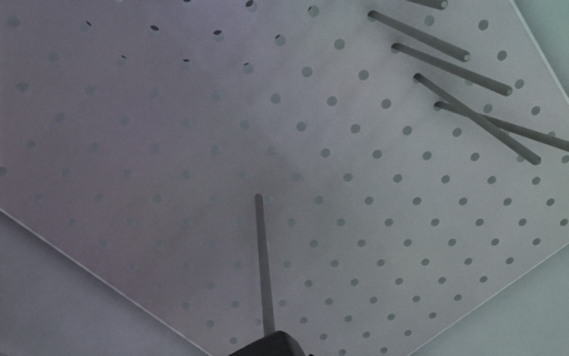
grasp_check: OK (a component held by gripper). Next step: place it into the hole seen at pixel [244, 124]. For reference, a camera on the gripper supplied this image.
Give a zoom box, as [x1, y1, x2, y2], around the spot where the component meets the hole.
[130, 70, 370, 310]
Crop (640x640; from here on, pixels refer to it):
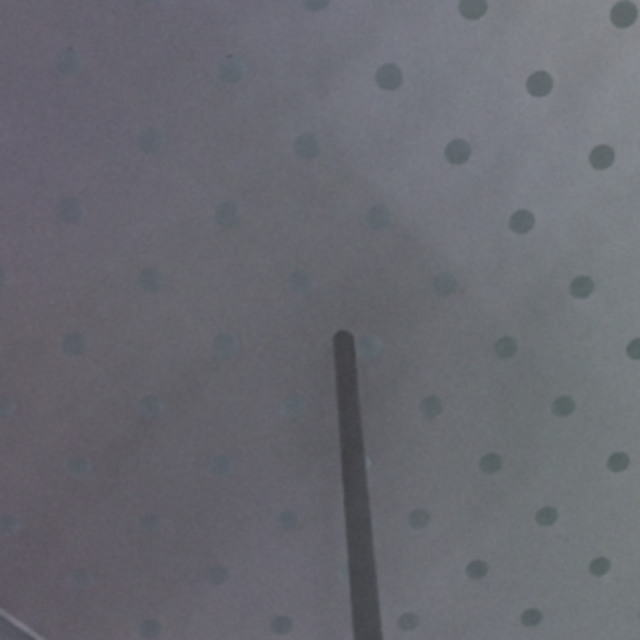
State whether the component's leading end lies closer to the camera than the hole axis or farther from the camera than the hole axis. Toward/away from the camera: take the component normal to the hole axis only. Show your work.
Leading end at (342, 336), hole at (307, 146)
Gap along the axis ≈ 20.6 mm
Pushed straight in, it lands at (316, 232)
Its miss has a component of 86.0 px farther from the camera
Scale that way ≈ 10.0 px/mm
Offset = 86.0 / 10.0 = 8.6 mm
Answer: Farther
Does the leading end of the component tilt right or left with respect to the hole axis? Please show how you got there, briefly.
Leading end at (342, 336)
30 mm back along its center line: (362, 572)
If it were straight, that would be at (401, 566)
The difference has a component of 39.2 px left
At about 16.38 px/mm, that's 39.2 / 16.38 = 2.4 mm
Its tail end leans asin(2.4 / 30) = 5° that way, so its leading end points right
Answer: Right
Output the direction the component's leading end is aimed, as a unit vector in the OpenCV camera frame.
[-0.09, -0.45, 0.89]
